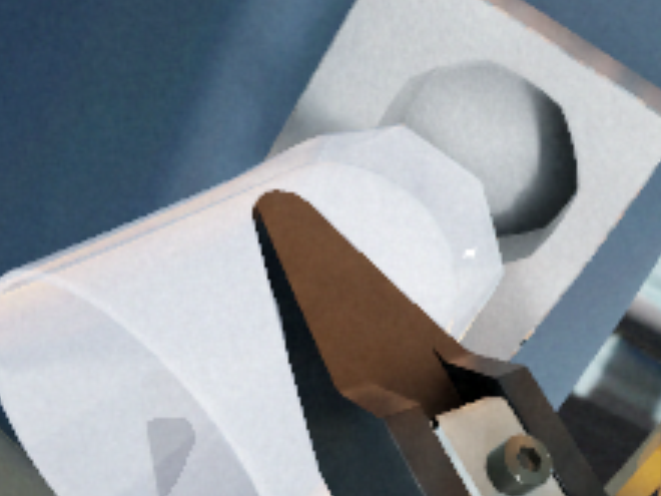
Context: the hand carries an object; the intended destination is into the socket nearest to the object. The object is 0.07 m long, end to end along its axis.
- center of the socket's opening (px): (471, 167)
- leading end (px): (397, 228)
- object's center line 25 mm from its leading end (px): (320, 294)
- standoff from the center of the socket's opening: 30.1 mm
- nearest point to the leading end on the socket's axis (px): (429, 204)
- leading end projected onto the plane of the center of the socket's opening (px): (444, 188)

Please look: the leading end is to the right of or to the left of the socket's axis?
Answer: left

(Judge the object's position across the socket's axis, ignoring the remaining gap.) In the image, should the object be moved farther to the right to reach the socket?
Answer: Yes

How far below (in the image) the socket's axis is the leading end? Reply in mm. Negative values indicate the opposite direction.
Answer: 5.1

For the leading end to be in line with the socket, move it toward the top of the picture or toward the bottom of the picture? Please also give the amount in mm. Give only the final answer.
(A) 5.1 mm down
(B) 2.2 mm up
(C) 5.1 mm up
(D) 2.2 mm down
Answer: C

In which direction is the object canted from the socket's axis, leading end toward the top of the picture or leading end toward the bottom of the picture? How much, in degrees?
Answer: up, 10 degrees

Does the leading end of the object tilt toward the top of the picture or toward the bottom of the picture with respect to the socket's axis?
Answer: up

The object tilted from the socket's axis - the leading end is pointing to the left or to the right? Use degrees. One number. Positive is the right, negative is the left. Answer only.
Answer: 9

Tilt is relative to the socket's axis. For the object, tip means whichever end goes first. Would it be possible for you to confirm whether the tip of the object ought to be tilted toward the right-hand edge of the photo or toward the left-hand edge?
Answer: It ought to be tilted toward the left-hand edge.
